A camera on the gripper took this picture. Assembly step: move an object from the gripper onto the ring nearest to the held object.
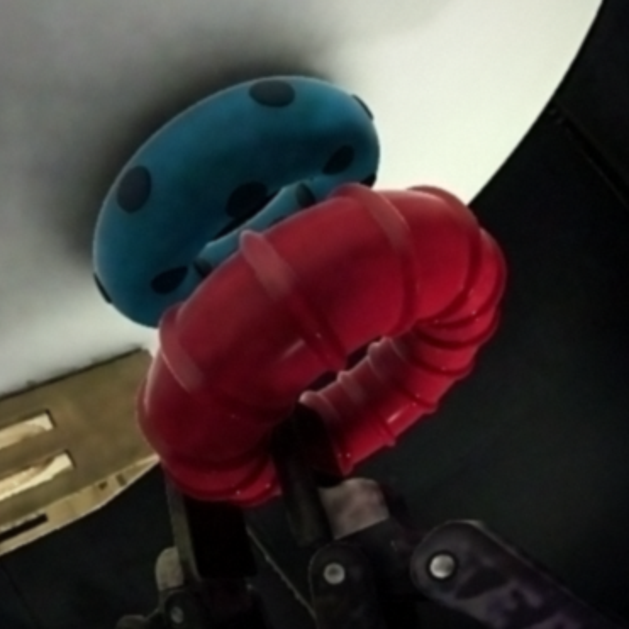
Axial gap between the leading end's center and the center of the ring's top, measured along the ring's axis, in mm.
25.7 mm
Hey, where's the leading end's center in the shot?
x=310, y=330
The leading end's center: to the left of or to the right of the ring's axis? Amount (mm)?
4.3 mm left
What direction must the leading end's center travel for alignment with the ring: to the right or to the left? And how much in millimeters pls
4.3 mm right
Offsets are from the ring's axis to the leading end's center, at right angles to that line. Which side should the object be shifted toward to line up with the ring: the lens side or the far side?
the far side
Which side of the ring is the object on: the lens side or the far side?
the lens side
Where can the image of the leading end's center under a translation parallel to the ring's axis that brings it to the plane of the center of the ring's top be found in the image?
x=256, y=255
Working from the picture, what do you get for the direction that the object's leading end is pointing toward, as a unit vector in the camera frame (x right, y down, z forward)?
[-0.44, -0.61, 0.66]
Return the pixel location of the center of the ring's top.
x=273, y=253
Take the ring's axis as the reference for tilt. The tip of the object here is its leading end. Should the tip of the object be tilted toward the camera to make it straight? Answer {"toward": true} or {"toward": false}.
{"toward": true}
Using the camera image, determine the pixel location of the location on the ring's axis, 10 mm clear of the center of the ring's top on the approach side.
x=293, y=280
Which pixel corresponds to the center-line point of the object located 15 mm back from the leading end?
x=341, y=372
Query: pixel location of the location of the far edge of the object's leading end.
x=349, y=378
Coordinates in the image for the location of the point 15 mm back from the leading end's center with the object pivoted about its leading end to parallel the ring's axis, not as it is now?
x=344, y=376
